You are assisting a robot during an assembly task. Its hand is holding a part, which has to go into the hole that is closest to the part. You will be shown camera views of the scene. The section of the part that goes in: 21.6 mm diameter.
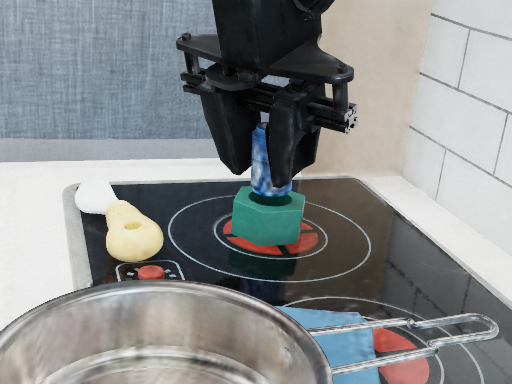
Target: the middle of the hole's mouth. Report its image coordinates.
(270, 197)

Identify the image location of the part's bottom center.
(270, 189)

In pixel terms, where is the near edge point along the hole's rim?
(269, 206)

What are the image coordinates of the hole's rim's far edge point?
(271, 189)

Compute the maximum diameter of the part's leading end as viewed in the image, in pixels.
41

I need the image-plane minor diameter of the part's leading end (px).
16

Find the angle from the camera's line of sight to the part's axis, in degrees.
67.4

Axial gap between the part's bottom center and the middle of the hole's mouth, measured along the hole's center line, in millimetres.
5 mm

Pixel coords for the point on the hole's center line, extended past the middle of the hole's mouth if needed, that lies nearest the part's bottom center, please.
(271, 189)

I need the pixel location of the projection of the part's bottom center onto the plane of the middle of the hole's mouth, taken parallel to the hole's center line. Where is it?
(269, 197)

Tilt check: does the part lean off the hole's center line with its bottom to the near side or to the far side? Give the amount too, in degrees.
1.7° to the far side

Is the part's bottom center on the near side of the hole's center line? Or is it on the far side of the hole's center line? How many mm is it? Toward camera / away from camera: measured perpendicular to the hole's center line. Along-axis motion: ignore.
0 mm

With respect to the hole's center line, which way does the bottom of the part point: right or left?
Right

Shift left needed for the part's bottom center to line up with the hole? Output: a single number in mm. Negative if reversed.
0
